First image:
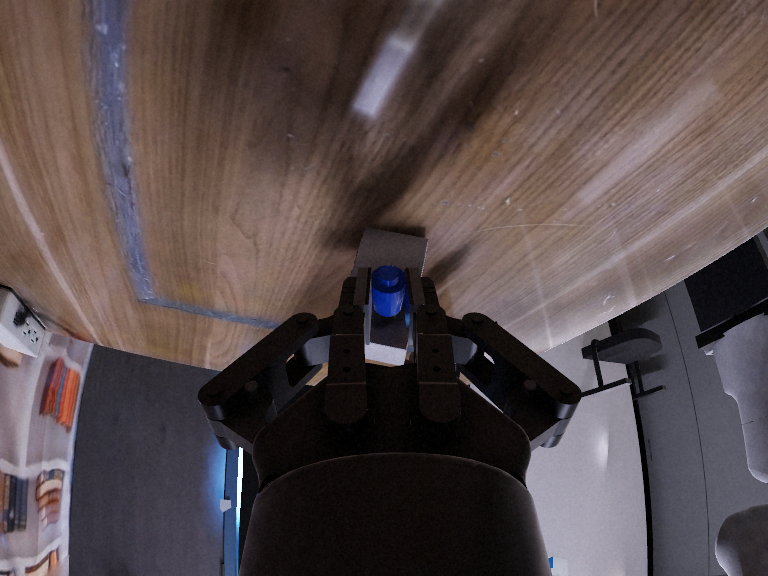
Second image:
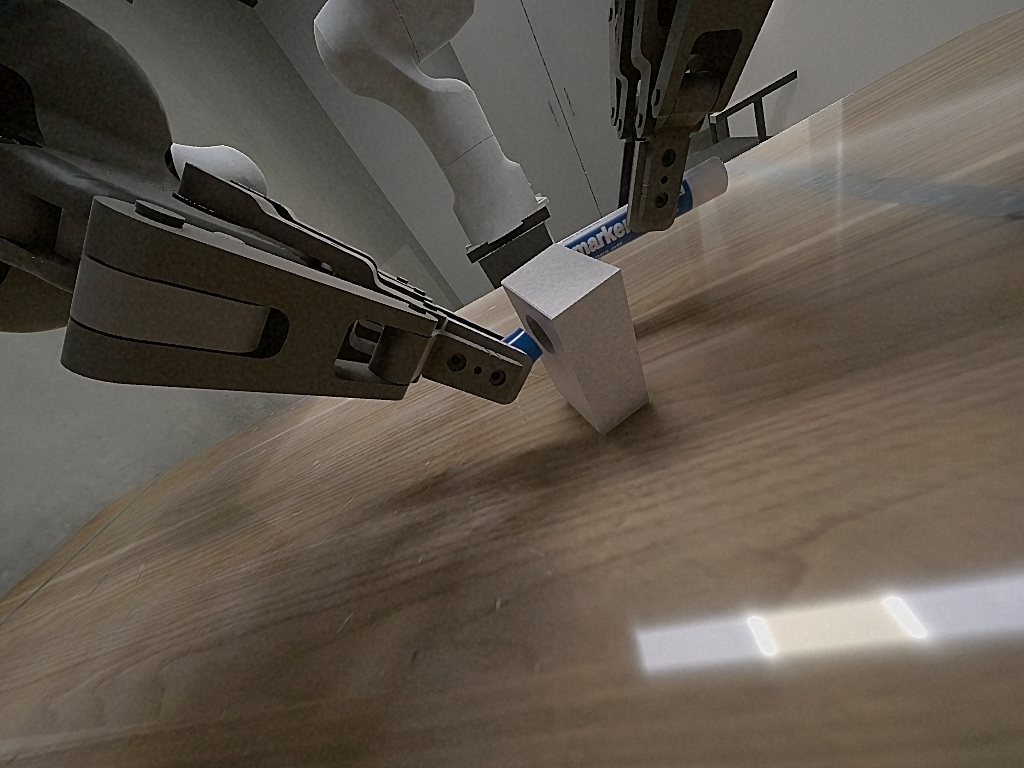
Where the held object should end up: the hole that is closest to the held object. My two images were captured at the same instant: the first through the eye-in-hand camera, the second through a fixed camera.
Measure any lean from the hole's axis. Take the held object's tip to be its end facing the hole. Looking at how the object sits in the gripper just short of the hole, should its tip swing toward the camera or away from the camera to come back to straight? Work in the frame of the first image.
Its tip should swing 7.5° away from the camera.
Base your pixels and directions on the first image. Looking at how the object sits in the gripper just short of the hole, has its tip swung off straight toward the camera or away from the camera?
Its tip has swung 7.5° toward the camera.
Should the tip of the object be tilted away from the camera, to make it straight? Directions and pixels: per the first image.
Yes
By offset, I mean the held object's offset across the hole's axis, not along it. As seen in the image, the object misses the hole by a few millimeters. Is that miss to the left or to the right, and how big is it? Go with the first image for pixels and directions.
To the right, 5 mm
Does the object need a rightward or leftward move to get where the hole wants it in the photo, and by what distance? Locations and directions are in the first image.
Leftward, 5 mm
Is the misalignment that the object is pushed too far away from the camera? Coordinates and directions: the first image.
Yes
